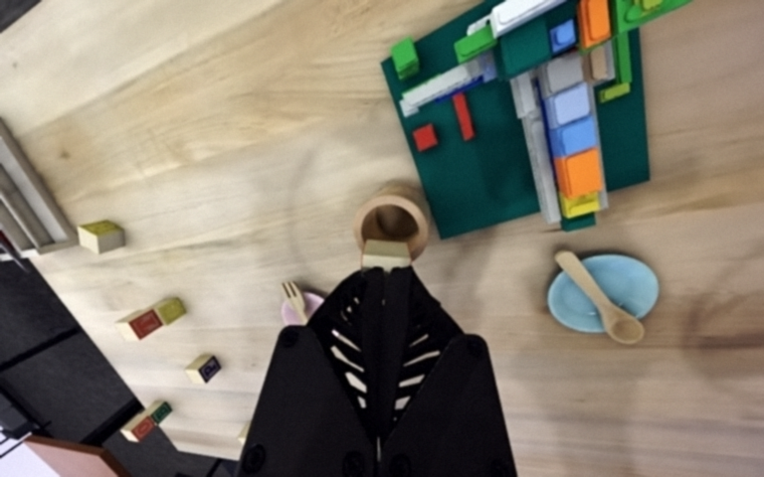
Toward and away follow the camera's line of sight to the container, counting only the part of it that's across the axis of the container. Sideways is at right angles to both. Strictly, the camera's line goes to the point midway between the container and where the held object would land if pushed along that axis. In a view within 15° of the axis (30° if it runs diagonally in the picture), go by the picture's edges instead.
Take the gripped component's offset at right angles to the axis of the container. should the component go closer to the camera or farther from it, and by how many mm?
closer to the camera, 15.0 mm
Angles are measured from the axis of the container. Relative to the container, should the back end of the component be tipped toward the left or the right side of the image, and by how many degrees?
Toward the left side, 9 degrees
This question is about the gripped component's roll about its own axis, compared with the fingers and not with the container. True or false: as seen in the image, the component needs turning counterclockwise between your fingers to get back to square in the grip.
True
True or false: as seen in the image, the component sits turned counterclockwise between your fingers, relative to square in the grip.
False
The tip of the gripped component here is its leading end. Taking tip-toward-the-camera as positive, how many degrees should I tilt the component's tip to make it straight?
7 degrees
